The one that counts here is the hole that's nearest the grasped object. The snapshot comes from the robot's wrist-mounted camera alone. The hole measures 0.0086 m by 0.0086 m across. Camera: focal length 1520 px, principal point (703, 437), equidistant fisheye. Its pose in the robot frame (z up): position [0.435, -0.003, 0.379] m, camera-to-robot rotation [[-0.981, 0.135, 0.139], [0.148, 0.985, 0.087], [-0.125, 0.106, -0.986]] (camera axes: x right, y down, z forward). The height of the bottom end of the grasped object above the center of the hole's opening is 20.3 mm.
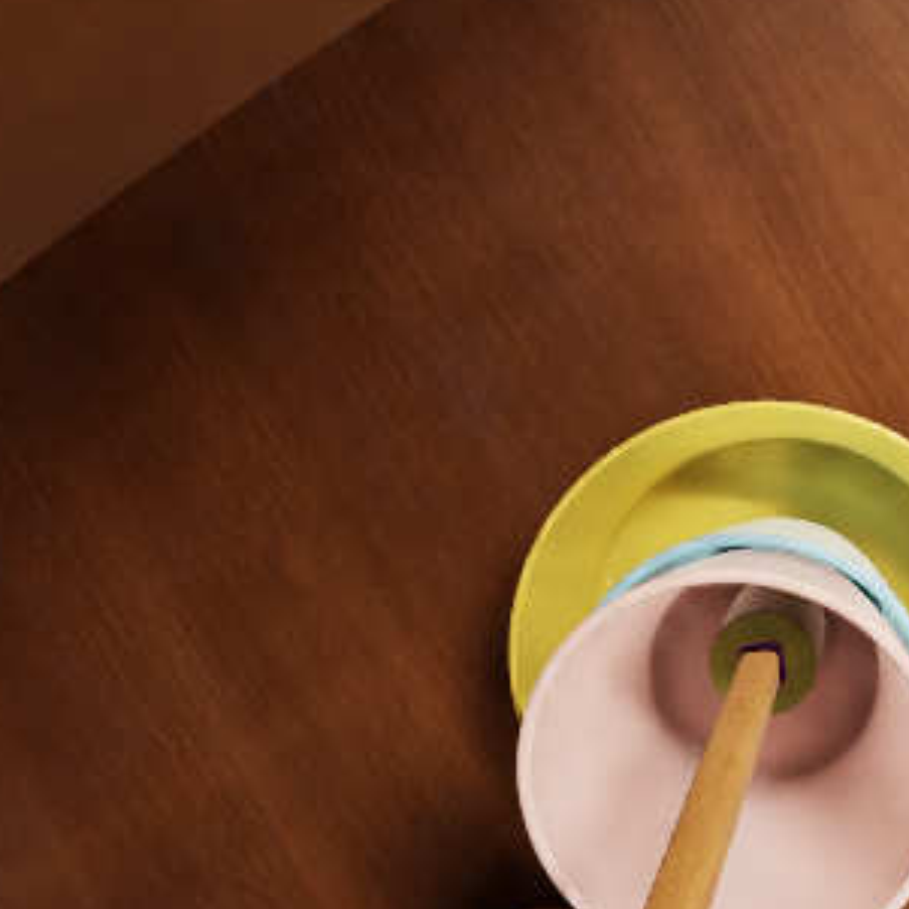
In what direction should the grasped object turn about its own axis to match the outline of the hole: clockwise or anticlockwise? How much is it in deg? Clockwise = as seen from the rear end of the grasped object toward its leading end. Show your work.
Across its leading end, its midline runs from (742, 669) to (779, 668)
Matched to the hole, that would run from (742, 670) to (778, 666)
So it's rolled about 5° clockwise
Answer: Anticlockwise, 5°
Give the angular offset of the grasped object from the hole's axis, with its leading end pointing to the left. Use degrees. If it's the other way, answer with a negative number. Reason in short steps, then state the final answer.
Leading end at (760, 668)
50 mm back along its center line: (732, 749)
If it were straight, that would be at (732, 749)
The difference has a component of 0.5 px to the right
At about 6.38 px/mm, that's 0.5 / 6.38 = 0.1 mm
Its rear end leans asin(0.1 / 50) = 0° that way
Answer: 0
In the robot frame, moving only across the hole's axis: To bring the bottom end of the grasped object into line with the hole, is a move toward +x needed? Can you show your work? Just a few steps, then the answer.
Move to the right ≈ 0.2 mm, along [-0.89, 0.45, 0.00]
Move further from the camera ≈ 4.8 mm, along [0.45, 0.89, 0.00]
x: 0.2 × -0.89 + 4.8 × 0.45 = 2.0 mm
Answer: Yes
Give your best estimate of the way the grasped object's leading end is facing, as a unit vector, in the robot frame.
[0.00, 0.00, -1.00]
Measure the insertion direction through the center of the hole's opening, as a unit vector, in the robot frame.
[0.00, 0.00, -1.00]
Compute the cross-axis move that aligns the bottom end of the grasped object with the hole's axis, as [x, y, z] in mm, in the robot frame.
[2.0, 4.4, 0.0]
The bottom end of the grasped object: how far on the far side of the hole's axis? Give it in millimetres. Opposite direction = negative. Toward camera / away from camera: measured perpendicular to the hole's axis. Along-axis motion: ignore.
-4.8
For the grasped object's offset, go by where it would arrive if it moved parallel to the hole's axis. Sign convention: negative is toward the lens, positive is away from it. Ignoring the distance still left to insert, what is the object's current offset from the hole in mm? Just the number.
-4.8
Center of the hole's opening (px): (762, 665)
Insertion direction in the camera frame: [0.12, -0.11, 0.99]
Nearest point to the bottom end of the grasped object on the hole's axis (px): (753, 692)
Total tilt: 0°
